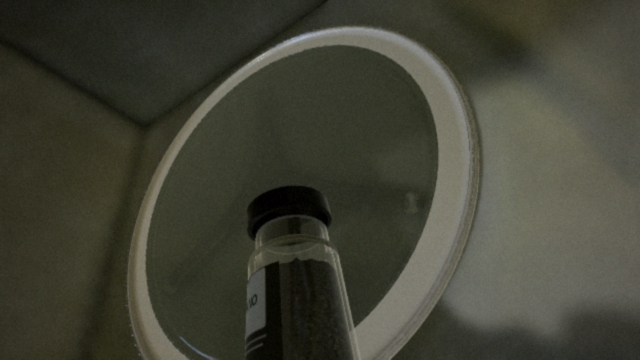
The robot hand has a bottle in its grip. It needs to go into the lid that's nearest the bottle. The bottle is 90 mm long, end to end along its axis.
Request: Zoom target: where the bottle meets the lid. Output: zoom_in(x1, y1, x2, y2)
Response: zoom_in(180, 160, 380, 360)
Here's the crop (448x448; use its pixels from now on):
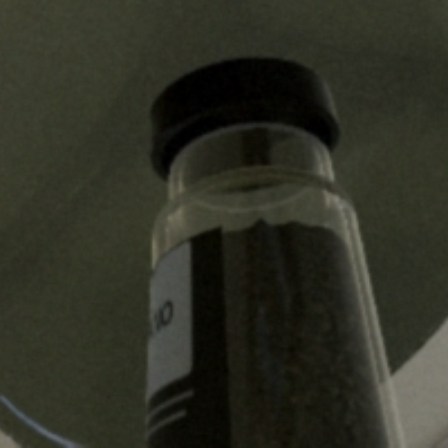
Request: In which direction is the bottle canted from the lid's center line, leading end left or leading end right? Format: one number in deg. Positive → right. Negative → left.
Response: 3
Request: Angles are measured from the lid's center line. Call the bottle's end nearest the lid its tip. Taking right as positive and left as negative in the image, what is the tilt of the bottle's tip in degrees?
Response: 3°
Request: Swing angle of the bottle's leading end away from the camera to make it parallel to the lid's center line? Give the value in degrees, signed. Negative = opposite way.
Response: -6
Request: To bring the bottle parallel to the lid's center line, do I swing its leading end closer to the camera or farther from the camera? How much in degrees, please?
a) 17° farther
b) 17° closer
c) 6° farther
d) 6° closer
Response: d
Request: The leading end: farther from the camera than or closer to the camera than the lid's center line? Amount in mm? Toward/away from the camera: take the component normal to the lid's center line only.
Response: Farther, 2.4 mm
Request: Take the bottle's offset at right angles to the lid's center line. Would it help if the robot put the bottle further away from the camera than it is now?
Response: No
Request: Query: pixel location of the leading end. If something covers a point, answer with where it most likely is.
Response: (251, 171)
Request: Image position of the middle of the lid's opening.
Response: (248, 152)
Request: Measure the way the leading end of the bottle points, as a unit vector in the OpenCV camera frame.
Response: [-0.15, -0.71, 0.69]
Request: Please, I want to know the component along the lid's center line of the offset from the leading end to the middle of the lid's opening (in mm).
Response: 3.9 mm
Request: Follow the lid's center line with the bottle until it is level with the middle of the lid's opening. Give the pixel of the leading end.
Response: (249, 156)
